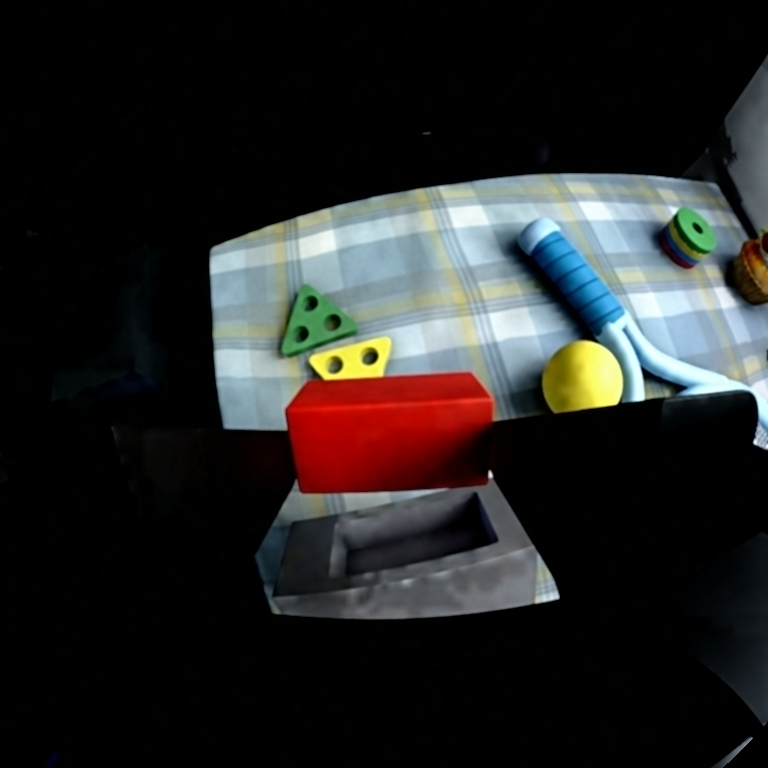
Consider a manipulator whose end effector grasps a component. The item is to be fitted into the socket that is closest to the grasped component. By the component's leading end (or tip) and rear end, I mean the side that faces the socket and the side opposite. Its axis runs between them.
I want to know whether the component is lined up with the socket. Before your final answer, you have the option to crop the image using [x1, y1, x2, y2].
[180, 358, 590, 768]
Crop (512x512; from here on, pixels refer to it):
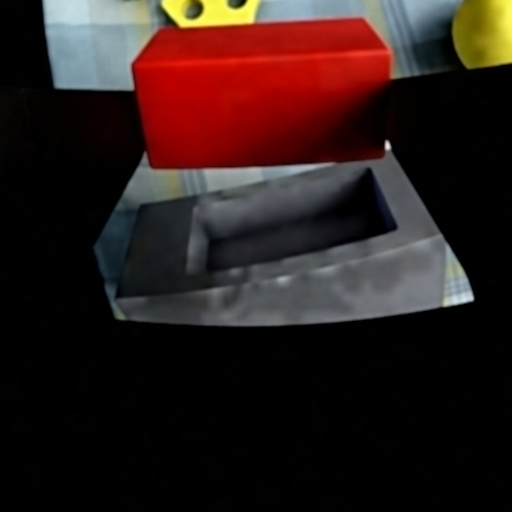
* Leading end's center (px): (266, 139)
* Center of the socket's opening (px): (286, 220)
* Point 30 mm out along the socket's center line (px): (264, 145)
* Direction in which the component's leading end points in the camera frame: [0.06, 0.95, 0.29]
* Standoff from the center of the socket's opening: 34.1 mm
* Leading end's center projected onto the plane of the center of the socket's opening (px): (291, 227)
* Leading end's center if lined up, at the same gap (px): (261, 133)
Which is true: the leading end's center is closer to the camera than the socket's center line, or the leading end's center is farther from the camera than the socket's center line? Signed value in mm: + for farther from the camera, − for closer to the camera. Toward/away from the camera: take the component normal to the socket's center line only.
-4.2
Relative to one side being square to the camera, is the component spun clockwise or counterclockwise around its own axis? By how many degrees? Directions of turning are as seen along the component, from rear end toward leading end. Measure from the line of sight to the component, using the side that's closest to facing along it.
1° clockwise
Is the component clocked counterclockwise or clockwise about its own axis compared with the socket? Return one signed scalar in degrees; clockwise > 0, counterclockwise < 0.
3
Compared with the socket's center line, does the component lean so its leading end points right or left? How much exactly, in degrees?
10° left
